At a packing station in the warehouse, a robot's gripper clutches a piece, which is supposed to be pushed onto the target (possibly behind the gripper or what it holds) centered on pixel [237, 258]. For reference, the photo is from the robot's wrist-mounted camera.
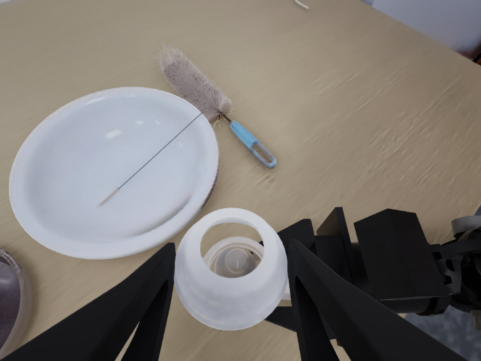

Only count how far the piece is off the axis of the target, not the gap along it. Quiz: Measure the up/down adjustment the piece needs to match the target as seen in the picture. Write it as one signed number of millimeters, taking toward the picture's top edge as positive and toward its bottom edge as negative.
+5.7 mm

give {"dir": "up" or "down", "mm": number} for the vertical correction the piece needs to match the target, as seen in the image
{"dir": "up", "mm": 5.7}

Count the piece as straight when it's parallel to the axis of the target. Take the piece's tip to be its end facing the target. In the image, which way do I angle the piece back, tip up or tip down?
Tip up

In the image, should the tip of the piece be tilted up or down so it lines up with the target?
up
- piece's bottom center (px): (231, 266)
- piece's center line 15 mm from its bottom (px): (232, 253)
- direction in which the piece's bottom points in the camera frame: [-0.05, 0.62, 0.78]

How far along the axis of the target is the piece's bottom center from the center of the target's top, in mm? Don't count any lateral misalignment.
Hard to tell from nearly end-on: roughly 5 to 20 mm. A look from the side would help.
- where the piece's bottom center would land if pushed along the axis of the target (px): (230, 270)
